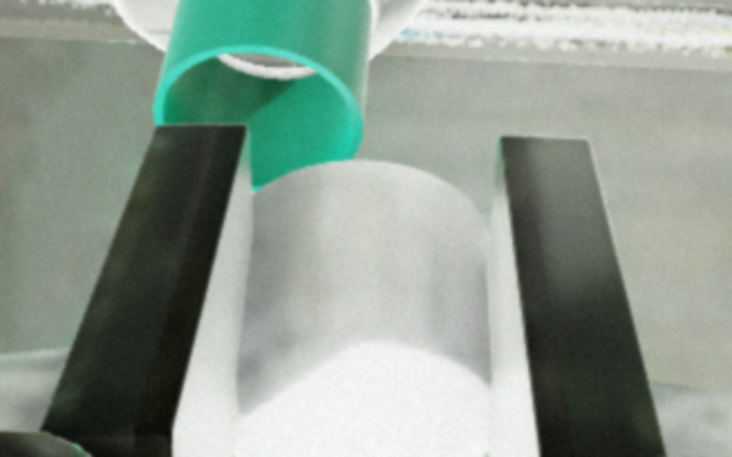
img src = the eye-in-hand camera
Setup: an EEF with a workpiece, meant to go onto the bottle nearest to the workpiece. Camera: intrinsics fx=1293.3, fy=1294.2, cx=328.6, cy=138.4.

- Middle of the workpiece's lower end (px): (357, 249)
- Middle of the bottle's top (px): (257, 123)
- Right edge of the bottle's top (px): (363, 135)
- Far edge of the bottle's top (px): (252, 192)
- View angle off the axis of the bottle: 47°
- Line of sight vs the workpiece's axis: 50°
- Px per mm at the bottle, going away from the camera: 7.2
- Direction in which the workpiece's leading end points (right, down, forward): [0.00, -0.71, 0.70]
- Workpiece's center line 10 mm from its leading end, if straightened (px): (349, 344)
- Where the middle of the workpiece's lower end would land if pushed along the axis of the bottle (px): (366, 138)
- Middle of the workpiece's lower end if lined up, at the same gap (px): (240, 233)
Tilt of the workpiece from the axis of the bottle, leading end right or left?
Left
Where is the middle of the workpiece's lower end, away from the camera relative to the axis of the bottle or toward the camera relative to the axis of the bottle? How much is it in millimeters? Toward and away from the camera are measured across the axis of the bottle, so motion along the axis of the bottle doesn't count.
Away, 0.3 mm
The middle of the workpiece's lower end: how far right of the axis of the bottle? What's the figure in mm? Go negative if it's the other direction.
10.5
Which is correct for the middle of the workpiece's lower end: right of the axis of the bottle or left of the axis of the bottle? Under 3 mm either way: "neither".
Right
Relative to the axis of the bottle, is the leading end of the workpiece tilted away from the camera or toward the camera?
Away
